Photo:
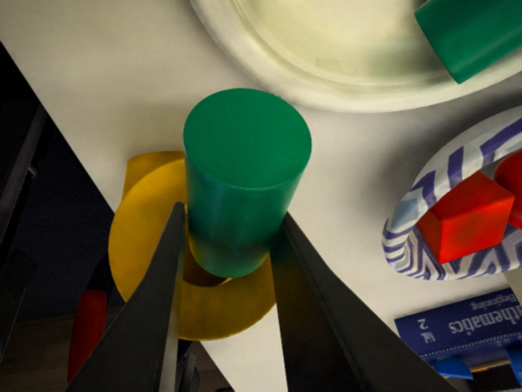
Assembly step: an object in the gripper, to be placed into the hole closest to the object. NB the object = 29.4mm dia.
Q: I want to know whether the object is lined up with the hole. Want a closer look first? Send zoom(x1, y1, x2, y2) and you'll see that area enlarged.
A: zoom(110, 100, 330, 320)
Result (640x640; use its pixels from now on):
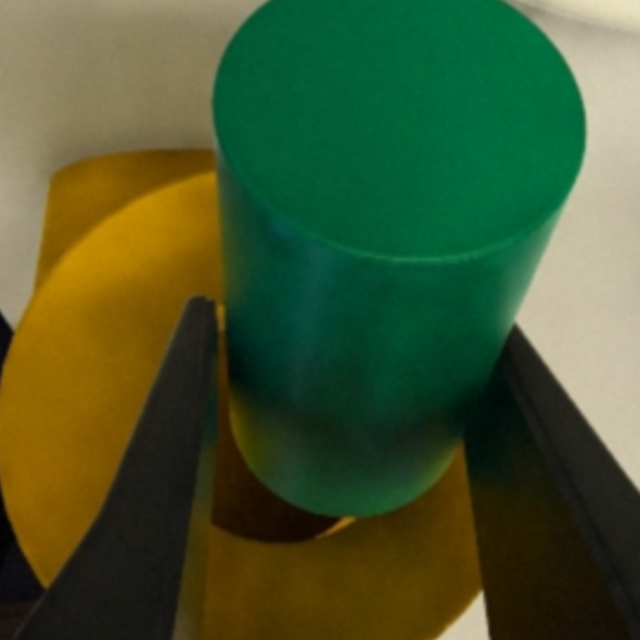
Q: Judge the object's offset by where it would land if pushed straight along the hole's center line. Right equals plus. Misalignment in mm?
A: 7.5 mm
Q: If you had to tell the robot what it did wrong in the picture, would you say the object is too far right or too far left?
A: I'd say it's too far right.
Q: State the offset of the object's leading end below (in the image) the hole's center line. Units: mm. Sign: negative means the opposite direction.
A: -0.7
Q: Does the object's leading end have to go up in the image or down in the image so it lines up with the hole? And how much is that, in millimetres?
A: Down, 0.7 mm
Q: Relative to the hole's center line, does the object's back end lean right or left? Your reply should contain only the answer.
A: Left
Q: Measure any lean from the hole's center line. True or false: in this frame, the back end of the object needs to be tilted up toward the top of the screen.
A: False
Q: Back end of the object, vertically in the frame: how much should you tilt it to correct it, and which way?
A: 13°, down
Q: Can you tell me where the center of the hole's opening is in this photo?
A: [283, 413]
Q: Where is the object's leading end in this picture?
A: [348, 404]
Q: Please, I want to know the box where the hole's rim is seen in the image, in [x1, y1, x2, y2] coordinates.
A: [153, 292, 406, 543]
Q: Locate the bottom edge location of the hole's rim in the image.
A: [277, 543]
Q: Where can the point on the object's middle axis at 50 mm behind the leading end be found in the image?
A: [391, 172]
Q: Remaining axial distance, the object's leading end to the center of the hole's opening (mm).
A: Hard to tell when looking along the axis: about 0 to 9 mm. A look from the side would help.
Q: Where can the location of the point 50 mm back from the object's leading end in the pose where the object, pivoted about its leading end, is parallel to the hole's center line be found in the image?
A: [469, 298]
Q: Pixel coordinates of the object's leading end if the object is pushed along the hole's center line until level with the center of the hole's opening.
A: [341, 411]
